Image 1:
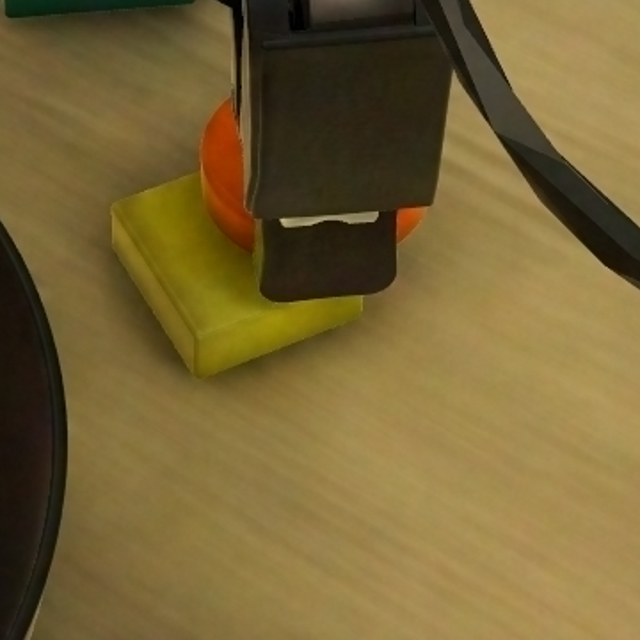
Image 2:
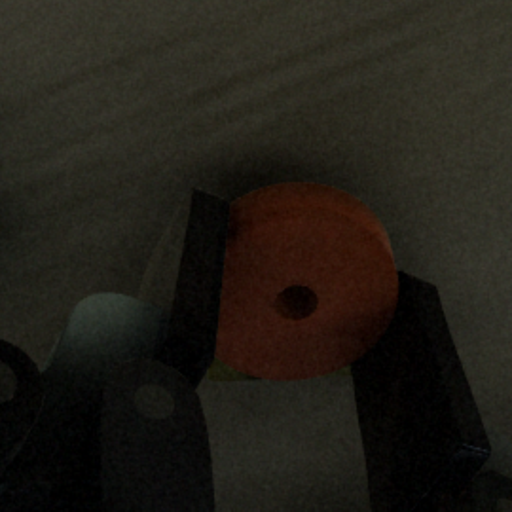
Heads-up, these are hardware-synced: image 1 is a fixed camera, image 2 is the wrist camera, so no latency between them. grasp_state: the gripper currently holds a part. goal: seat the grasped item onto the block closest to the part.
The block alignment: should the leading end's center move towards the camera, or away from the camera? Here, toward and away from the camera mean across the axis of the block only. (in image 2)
Away
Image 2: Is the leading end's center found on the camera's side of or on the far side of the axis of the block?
Camera's side
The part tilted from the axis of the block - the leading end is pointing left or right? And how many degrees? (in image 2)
Right, 4°
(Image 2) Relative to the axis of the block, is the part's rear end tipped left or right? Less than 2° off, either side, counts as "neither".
Left
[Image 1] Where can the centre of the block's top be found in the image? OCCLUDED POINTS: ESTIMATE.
[237, 236]
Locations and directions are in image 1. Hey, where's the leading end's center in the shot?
[317, 189]
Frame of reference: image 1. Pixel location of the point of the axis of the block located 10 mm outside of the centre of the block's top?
[238, 195]
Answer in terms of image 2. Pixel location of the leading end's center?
[293, 262]
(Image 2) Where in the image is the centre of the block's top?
[294, 322]
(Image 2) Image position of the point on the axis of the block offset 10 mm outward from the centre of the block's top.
[300, 364]
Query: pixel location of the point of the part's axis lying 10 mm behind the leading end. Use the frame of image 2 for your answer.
[295, 302]
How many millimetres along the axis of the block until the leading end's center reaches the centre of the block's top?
1.4 mm
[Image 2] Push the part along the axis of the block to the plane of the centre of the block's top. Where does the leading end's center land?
[292, 257]
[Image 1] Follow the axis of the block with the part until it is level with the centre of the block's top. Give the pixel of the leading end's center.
[316, 195]
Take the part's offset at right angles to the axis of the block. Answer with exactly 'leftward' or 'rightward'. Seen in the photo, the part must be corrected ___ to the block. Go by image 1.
leftward
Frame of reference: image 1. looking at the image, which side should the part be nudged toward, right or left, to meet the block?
left
